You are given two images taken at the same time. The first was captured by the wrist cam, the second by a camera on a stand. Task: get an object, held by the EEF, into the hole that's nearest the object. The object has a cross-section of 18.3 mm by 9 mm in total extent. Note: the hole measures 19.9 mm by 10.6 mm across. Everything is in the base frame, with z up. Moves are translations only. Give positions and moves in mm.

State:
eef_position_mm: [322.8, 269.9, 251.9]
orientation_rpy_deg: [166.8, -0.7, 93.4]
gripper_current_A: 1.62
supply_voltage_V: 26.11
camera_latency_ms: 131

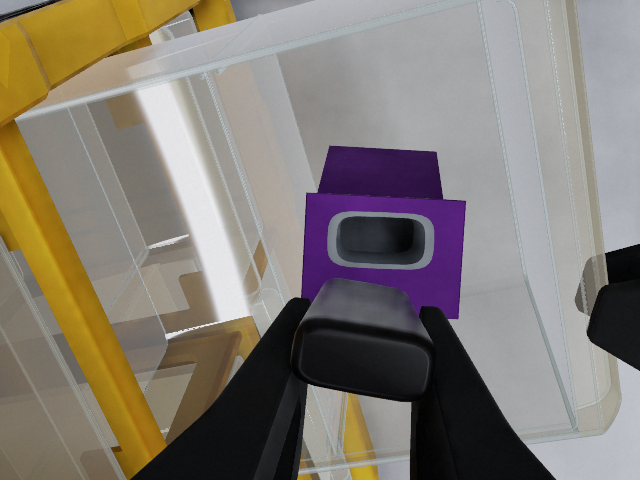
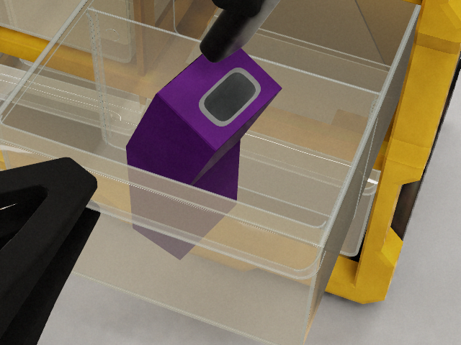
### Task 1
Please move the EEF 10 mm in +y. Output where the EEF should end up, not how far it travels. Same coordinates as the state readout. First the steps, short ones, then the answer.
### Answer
Now at [322.8, 269.9, 251.9]
Move by [0.0, 10.0, 0.0]
x: 322.8 + 0.0 = 322.8
y: 269.9 + 10.0 = 279.9
z: 251.9 + 0.0 = 251.9
Answer: [322.8, 279.9, 251.9]
